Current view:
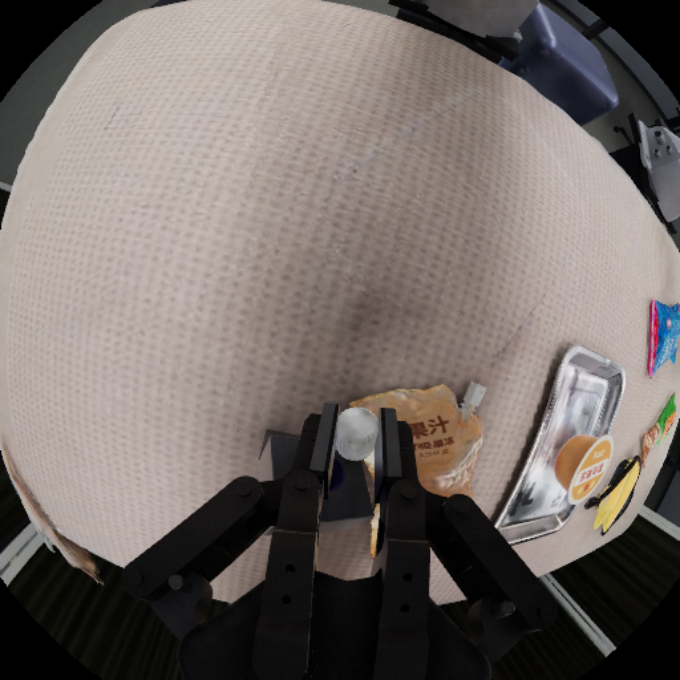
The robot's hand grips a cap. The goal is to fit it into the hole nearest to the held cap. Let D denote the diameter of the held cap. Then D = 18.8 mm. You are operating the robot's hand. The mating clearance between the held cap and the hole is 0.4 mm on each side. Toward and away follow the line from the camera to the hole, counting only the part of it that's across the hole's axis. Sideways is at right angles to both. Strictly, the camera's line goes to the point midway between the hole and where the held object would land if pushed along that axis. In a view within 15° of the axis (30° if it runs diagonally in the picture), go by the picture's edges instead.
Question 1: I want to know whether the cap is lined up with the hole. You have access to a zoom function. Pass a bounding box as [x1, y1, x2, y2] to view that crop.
[270, 400, 410, 540]
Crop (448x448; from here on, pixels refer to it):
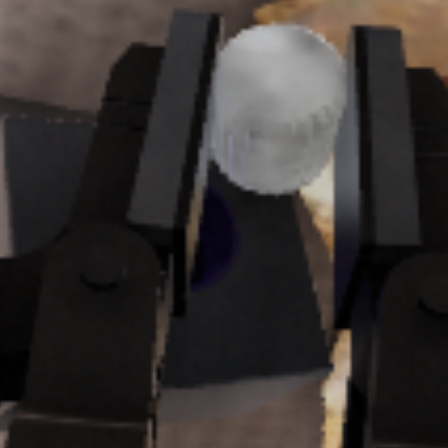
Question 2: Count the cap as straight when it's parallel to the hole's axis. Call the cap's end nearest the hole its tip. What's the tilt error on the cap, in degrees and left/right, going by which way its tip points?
16.2° right
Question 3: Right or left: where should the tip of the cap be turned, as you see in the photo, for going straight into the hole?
left
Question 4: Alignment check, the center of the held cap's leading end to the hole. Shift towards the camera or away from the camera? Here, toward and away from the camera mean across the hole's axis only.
Towards
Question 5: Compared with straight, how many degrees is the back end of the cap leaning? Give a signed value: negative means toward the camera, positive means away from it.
-14.7°
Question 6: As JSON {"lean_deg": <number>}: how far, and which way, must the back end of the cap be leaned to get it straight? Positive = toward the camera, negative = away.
{"lean_deg": -14.7}
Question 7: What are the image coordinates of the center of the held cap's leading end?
(271, 142)
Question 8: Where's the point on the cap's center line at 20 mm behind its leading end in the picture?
(281, 73)
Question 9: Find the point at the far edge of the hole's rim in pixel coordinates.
(212, 191)
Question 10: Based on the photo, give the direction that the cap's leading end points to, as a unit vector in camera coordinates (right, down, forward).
[-0.03, 0.76, 0.65]
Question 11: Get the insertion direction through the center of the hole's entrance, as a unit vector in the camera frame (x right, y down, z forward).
[-0.40, 0.71, 0.58]
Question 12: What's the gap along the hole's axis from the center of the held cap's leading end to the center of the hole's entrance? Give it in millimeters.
14.1 mm
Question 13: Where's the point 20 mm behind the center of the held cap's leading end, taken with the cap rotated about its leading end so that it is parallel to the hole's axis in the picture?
(333, 77)
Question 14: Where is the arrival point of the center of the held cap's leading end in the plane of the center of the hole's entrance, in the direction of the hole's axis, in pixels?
(234, 180)
